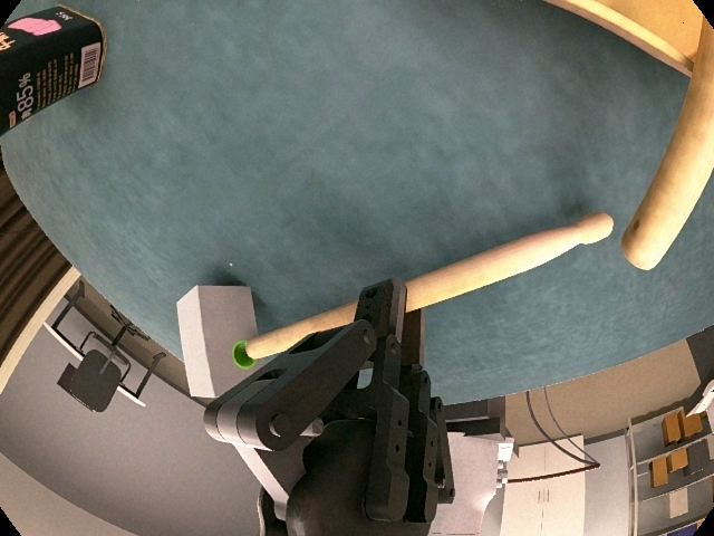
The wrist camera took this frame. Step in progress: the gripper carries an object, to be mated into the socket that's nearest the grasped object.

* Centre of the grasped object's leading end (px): (251, 349)
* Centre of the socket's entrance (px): (244, 354)
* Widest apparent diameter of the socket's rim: 25 px
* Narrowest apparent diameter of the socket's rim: 21 px
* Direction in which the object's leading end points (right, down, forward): [-0.83, 0.35, 0.44]
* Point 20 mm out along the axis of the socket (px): (258, 351)
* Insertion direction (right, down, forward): [-0.75, 0.33, 0.57]
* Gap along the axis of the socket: 2.5 mm
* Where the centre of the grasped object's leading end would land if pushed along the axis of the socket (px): (250, 350)
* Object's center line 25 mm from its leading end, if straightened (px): (269, 345)

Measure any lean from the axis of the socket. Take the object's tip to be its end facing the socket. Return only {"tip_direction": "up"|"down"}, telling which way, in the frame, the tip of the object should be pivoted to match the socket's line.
{"tip_direction": "up"}

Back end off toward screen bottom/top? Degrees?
Toward screen top, 2°

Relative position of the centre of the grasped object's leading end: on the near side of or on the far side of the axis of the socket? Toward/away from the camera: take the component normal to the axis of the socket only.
Far side

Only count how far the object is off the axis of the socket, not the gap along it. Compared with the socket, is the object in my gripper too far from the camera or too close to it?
It's too far from the camera.

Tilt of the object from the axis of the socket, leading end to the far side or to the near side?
Near side

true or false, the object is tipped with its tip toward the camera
true
